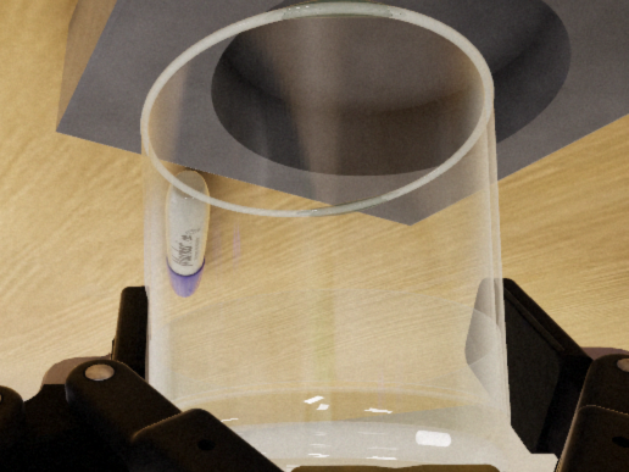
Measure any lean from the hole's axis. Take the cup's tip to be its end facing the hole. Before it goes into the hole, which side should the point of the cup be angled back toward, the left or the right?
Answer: It should be angled back toward the right.
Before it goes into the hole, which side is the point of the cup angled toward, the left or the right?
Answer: It's angled toward the left.
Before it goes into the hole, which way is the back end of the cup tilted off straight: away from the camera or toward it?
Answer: The back end is tilted 3° toward the camera.
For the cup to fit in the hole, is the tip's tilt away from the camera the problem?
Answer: Yes
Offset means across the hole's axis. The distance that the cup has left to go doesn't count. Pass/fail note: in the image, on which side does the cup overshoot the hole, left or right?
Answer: Left
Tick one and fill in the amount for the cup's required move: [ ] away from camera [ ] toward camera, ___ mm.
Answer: Away from camera, 10 mm
